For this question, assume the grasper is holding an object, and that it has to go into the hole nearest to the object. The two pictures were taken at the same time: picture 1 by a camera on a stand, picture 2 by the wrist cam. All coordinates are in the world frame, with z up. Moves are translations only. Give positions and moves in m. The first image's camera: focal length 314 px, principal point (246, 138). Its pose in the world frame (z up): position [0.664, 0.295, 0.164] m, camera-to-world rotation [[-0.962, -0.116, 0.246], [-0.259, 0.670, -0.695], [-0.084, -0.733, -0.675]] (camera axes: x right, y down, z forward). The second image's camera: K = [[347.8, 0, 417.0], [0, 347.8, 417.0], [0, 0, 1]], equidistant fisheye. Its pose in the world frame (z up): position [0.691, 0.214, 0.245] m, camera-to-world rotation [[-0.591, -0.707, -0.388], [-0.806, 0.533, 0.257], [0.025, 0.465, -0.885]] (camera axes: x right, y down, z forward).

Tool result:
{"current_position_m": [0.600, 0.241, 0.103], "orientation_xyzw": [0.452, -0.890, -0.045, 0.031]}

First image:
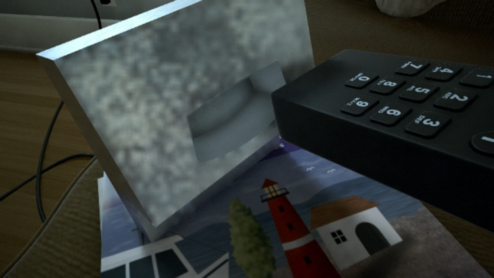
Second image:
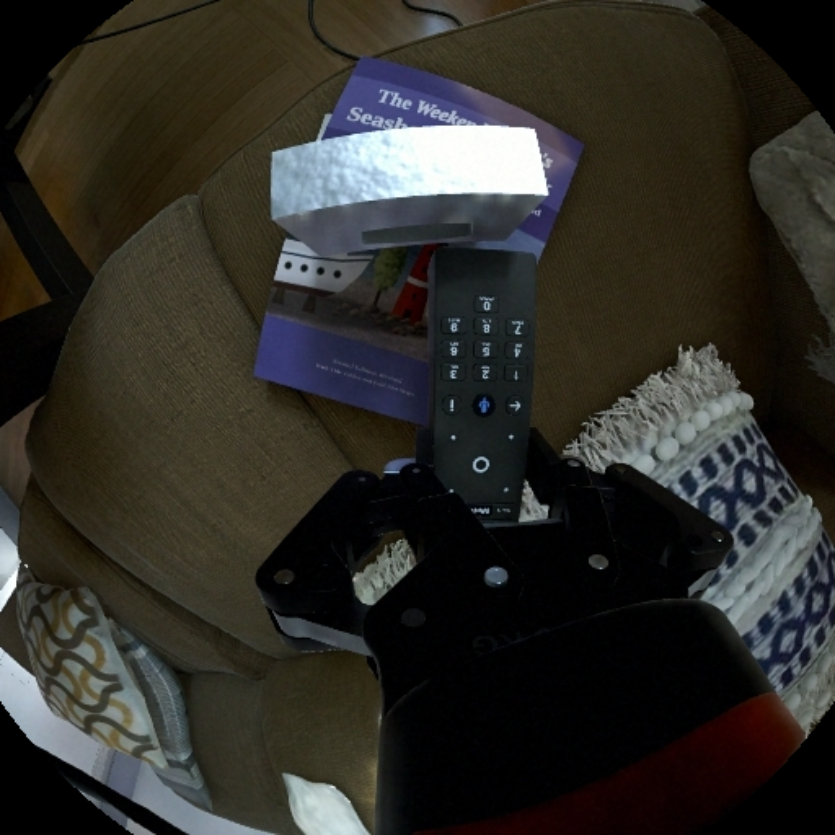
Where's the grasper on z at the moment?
0.103
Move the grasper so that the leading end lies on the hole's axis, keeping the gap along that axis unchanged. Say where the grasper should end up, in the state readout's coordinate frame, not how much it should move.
[0.616, 0.264, 0.108]
